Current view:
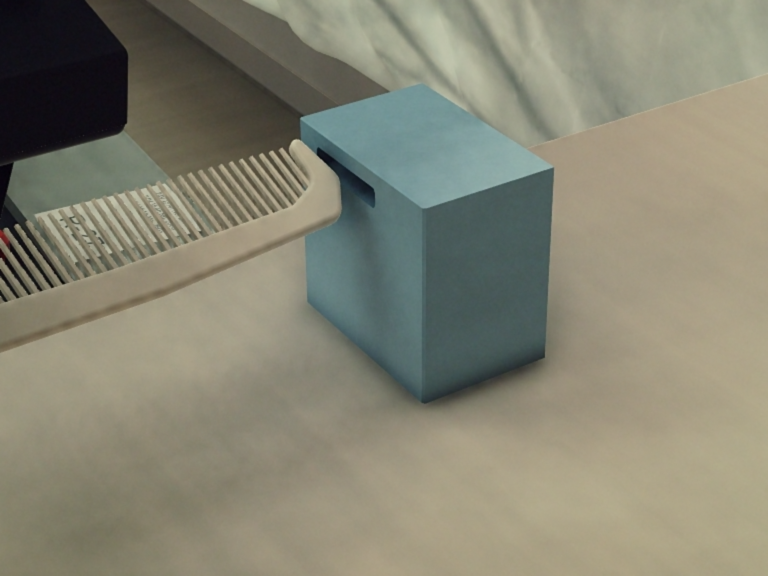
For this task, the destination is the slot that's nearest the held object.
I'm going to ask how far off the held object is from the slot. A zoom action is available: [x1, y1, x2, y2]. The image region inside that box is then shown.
[20, 0, 490, 470]
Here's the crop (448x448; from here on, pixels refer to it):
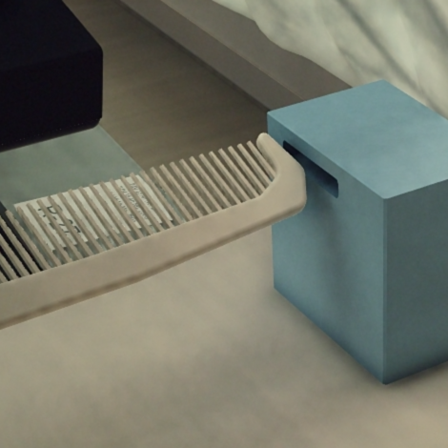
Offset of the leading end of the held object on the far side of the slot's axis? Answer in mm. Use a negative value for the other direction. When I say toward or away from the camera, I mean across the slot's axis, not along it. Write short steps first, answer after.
Leading end at [301, 169], slot at [310, 168]
Gap along the axis ≈ 2.3 mm
Pushed straight in, it lands at [309, 167]
Its miss has a component of 0.4 px towards the camera
Scale that way ≈ 1.86 px/mm
Offset = 0.4 / 1.86 = 0.2 mm
=> -0.2
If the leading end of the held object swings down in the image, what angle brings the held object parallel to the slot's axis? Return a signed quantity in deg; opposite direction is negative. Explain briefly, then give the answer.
Leading end at [301, 169]
50 mm back along its center line: [114, 227]
If it were straight, that would be at [114, 226]
The difference has a component of 0.9 px down in the image
At about 4.39 px/mm, that's 0.9 / 4.39 = 0.2 mm
Its back end leans asin(0.2 / 50) = 0° that way
=> 0
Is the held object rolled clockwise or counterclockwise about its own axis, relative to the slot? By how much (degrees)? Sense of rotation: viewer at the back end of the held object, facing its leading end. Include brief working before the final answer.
Across its leading end, its midline runs from [293, 154] to [310, 184]
Matched to the slot, that would run from [292, 162] to [311, 176]
So it's rolled about 32° clockwise
=> 32° clockwise
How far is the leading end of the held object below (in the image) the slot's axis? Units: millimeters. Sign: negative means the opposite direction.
-0.4
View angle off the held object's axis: 64°
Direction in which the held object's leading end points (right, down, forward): [0.84, -0.29, 0.45]
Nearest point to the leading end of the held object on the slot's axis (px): [301, 171]
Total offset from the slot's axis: 0.5 mm
